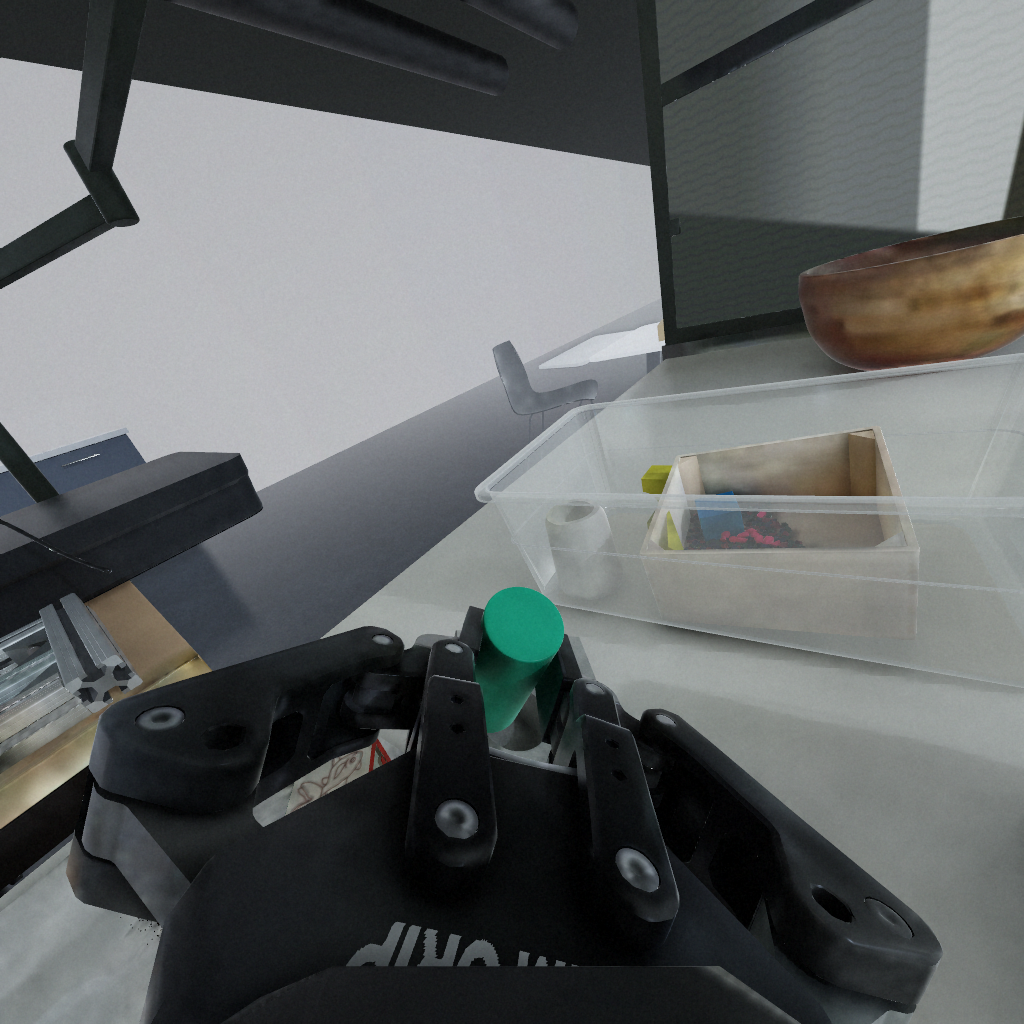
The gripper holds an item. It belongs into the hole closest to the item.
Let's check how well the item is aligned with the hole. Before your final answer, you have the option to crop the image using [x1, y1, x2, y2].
[370, 530, 640, 800]
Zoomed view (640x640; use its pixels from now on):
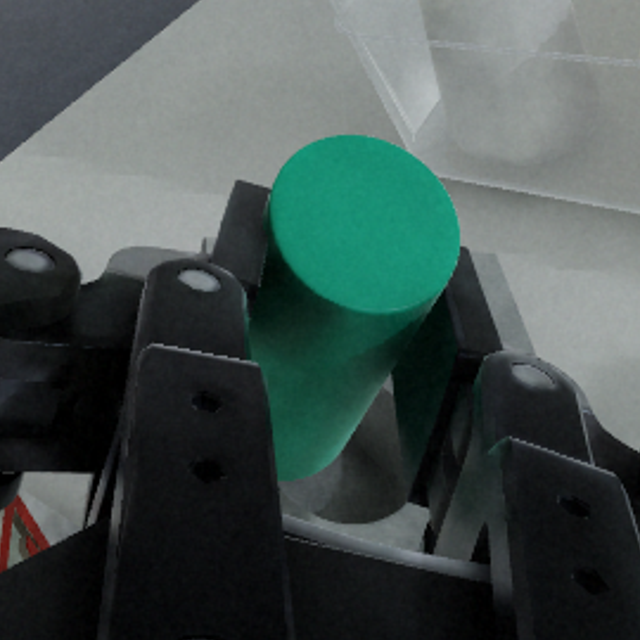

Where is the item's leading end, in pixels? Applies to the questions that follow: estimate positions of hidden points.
[279, 397]

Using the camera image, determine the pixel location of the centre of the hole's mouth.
[342, 441]

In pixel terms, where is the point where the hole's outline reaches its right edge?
[424, 470]

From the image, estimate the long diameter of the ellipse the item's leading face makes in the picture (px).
163 px

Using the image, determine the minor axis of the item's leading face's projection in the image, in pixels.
151 px

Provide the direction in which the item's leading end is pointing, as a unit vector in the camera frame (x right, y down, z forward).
[-0.25, 0.71, 0.66]

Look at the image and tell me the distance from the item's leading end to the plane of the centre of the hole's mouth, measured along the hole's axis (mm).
7 mm

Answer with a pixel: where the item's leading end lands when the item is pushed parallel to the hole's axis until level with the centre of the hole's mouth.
[272, 424]

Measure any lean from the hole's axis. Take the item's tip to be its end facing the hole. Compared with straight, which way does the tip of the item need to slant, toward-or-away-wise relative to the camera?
Toward the camera

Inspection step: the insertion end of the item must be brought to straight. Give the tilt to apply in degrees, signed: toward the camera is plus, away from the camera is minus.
15°

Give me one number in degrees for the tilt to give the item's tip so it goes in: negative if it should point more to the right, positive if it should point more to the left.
-6°
